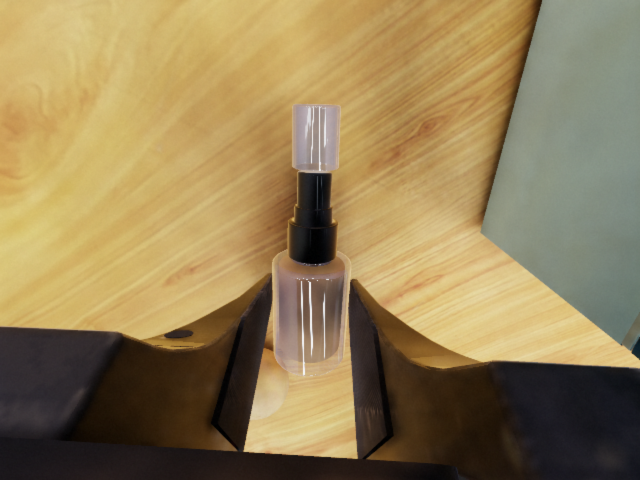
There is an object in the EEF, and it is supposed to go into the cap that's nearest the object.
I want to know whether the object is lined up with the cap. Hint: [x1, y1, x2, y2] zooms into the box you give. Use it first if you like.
[240, 140, 410, 310]
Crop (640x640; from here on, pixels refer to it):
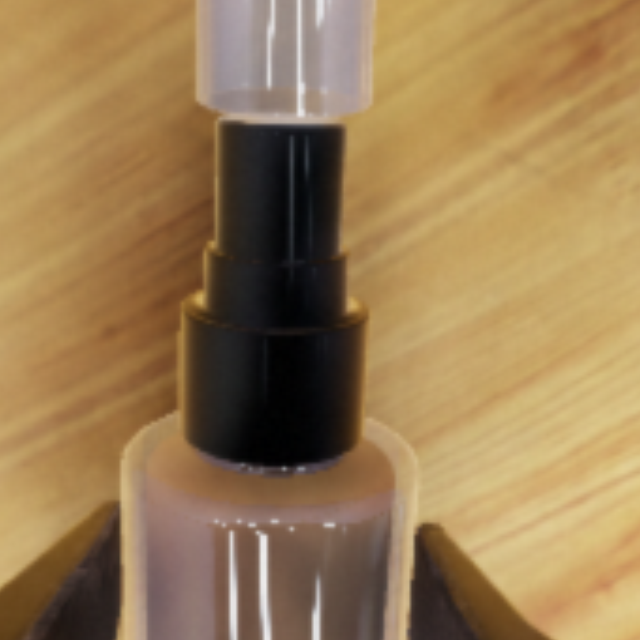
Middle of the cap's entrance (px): (284, 101)
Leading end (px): (282, 118)
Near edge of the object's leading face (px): (281, 125)
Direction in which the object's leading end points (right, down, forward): [0.04, -0.94, -0.33]
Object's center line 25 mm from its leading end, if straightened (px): (278, 326)
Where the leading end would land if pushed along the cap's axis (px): (282, 104)
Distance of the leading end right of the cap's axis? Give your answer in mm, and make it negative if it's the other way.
-0.2
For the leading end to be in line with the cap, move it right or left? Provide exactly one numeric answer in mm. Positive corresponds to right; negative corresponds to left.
0.2
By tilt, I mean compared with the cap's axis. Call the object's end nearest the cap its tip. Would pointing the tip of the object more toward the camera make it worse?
No
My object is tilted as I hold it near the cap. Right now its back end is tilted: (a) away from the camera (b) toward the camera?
b
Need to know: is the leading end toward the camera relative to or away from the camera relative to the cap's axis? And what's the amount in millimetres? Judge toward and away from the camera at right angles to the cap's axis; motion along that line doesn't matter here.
Can't tell exactly from this view: somewhere between 9.0 mm toward and 1.0 mm away. A closer look or another angle would help.
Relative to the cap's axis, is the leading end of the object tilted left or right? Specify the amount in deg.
1 deg right
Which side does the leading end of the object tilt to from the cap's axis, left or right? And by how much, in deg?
1 deg right
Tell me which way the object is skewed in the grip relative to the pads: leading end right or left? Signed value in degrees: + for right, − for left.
-1
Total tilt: 5 deg
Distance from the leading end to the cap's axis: 2.0 mm
